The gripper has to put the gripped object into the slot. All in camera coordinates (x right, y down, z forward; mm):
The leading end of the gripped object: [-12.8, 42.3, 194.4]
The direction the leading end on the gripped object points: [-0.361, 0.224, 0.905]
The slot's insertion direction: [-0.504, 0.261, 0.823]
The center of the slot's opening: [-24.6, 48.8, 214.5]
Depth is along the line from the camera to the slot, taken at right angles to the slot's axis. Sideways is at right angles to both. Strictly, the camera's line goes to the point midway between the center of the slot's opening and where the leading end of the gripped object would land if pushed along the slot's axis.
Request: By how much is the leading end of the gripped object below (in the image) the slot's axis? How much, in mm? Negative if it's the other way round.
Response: 0
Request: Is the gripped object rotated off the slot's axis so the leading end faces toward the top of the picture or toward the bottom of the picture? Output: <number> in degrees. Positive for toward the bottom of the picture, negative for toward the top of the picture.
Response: -1.6
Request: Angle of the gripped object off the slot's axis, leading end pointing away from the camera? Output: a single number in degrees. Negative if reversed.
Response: 9.6
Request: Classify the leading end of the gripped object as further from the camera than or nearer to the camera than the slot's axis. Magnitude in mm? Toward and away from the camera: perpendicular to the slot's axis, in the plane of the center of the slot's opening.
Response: 0 mm
